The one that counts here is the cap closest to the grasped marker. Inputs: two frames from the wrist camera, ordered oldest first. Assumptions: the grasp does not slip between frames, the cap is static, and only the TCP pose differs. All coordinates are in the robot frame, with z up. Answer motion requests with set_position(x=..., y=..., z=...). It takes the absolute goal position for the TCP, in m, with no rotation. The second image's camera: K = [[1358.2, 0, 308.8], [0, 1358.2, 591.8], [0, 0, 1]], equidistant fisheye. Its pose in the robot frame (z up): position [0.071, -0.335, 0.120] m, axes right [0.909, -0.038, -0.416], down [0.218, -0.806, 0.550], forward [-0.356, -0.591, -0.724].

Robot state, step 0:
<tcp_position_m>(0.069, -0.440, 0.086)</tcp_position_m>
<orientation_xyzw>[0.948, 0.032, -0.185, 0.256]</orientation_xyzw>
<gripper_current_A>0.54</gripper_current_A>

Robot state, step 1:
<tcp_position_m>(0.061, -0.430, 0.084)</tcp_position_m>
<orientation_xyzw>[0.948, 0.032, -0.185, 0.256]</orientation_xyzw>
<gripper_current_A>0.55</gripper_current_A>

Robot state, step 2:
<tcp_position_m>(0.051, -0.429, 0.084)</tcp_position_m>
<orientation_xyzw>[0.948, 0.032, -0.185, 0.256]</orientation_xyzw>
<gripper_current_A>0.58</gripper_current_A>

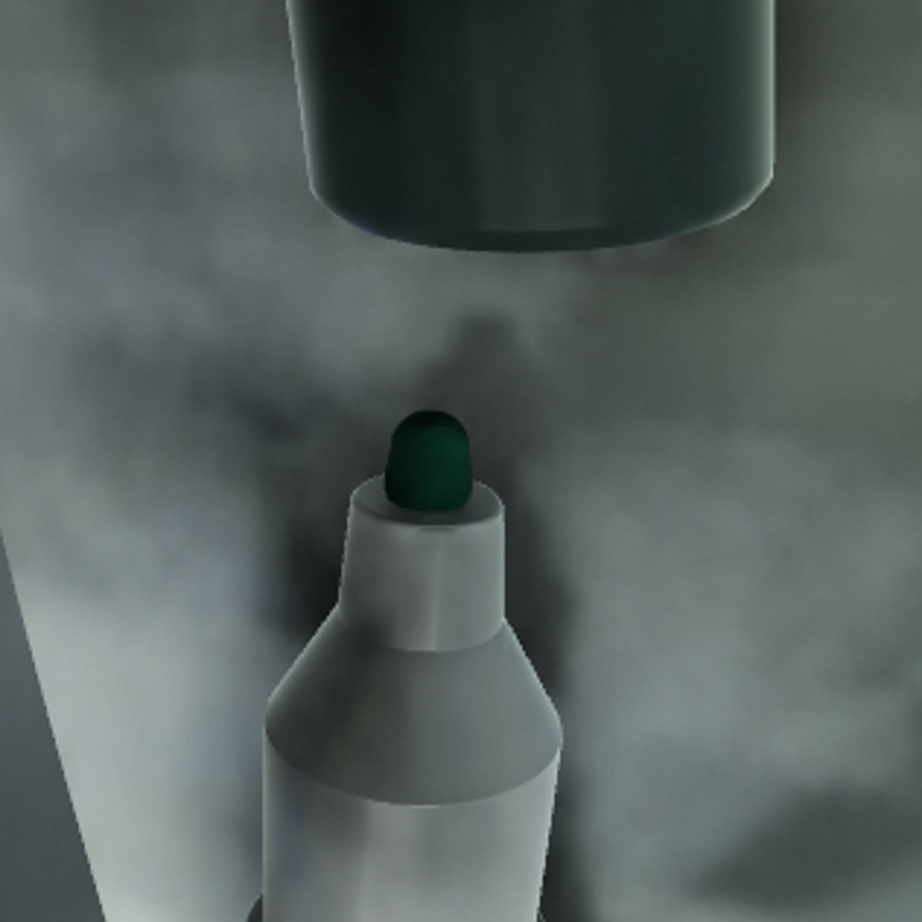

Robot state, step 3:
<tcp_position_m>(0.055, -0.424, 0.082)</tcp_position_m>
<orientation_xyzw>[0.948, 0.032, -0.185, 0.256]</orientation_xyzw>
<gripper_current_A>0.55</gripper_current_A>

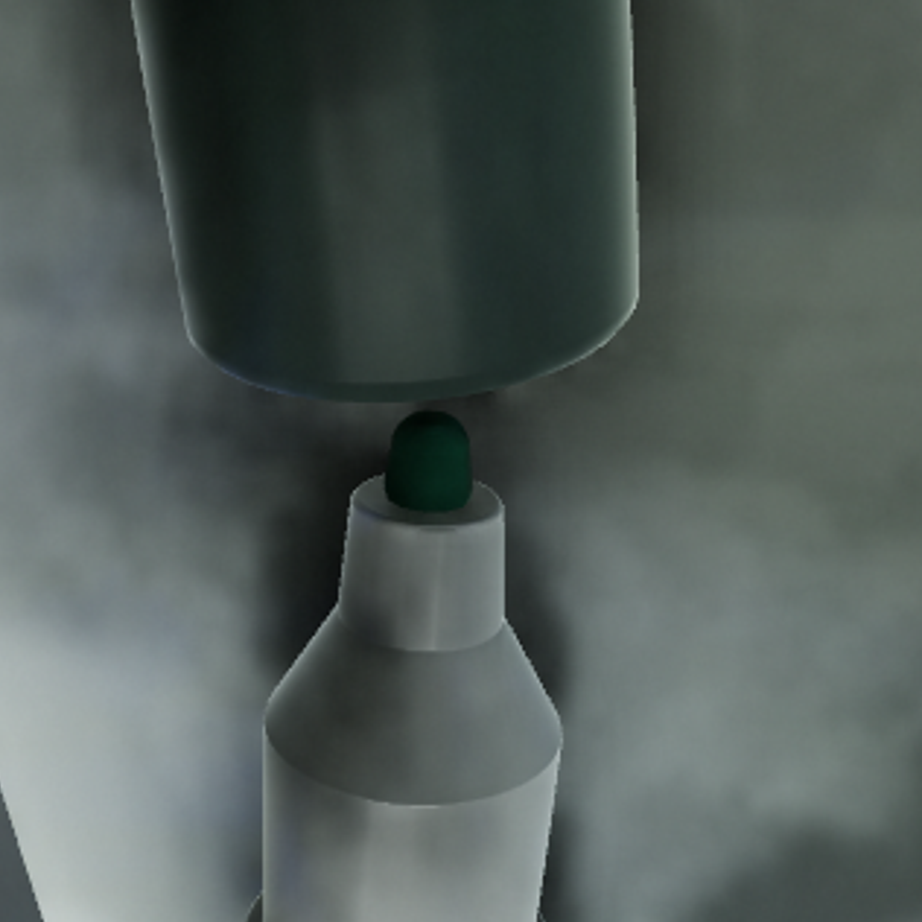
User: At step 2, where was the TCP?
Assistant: (0.051, -0.429, 0.084)
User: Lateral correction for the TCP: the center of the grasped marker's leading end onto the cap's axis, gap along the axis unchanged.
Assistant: set_position(x=0.057, y=-0.424, z=0.088)
